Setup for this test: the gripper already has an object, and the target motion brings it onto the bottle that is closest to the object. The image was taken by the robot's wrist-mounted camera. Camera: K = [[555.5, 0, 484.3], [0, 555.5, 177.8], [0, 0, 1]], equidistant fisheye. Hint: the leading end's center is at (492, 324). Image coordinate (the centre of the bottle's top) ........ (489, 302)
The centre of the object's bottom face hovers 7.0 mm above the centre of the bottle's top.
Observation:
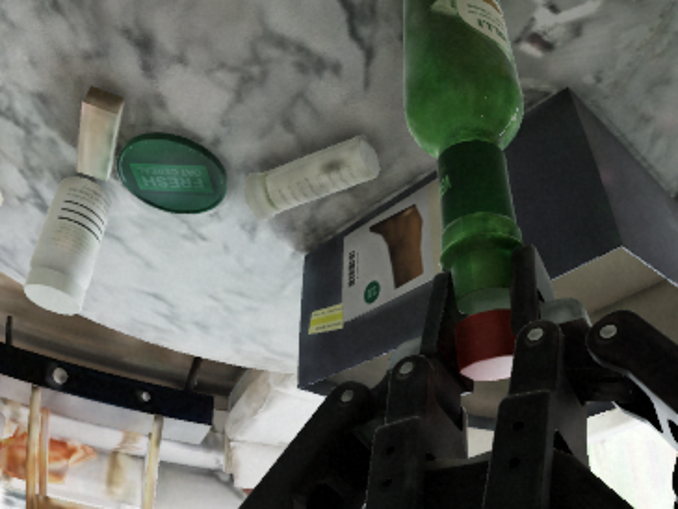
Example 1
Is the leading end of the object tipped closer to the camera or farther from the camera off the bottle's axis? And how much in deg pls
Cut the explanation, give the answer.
closer, 2°
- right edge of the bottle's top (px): (522, 298)
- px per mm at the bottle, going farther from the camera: 1.4
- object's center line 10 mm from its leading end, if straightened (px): (496, 354)
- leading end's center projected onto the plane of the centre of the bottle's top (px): (490, 303)
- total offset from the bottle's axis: 0.08 cm
